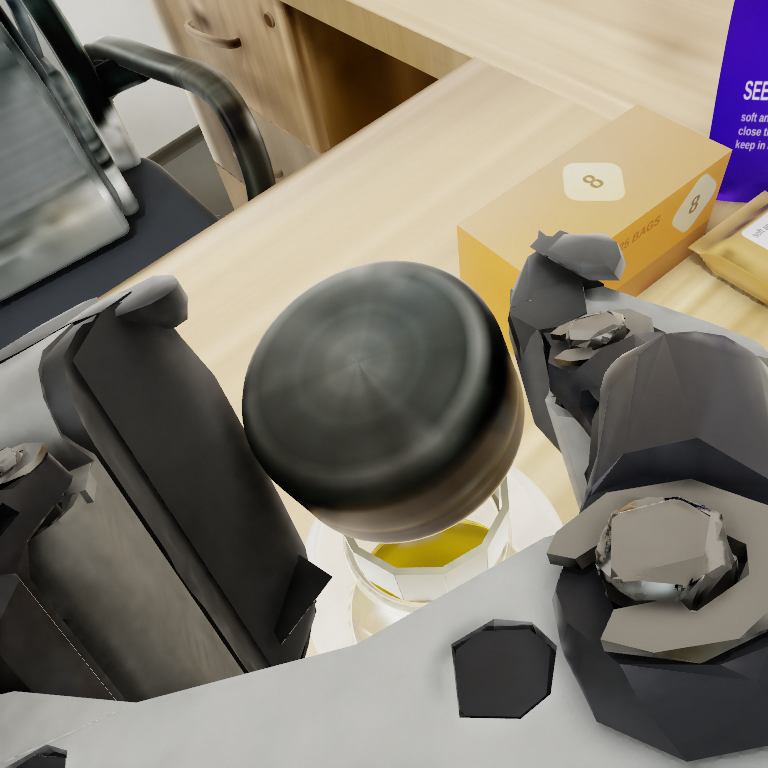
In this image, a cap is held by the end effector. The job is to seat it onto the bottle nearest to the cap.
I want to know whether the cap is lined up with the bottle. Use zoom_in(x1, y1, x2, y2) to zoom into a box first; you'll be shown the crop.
zoom_in(160, 270, 540, 650)
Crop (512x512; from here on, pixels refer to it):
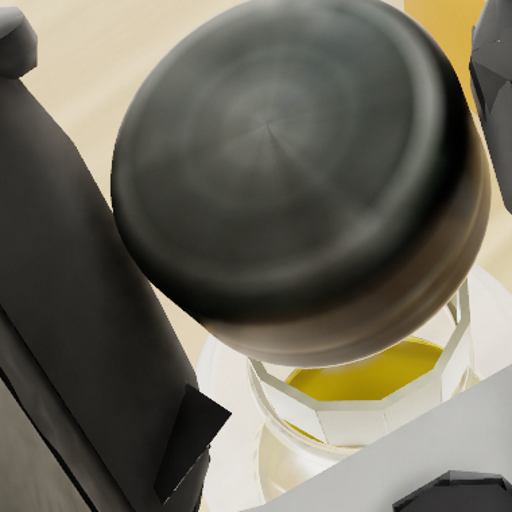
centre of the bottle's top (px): (349,294)
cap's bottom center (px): (324,205)
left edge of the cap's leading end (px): (173,256)
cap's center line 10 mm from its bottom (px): (297,167)
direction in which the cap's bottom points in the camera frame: [0.33, 0.49, 0.81]
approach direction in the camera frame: [0.14, 0.56, 0.82]
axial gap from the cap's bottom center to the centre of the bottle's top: 26.1 mm
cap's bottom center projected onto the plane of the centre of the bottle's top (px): (345,296)
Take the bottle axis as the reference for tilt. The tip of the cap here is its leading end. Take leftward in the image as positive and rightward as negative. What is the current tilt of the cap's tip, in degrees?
-11.7°
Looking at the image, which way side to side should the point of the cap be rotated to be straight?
Left
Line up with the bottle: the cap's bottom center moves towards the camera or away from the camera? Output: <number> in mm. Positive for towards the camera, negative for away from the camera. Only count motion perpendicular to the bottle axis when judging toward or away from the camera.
-0.1
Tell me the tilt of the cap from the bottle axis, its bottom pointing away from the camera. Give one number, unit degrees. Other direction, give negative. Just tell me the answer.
+1.3
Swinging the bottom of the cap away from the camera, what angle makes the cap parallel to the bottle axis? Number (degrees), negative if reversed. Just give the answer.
-1.3
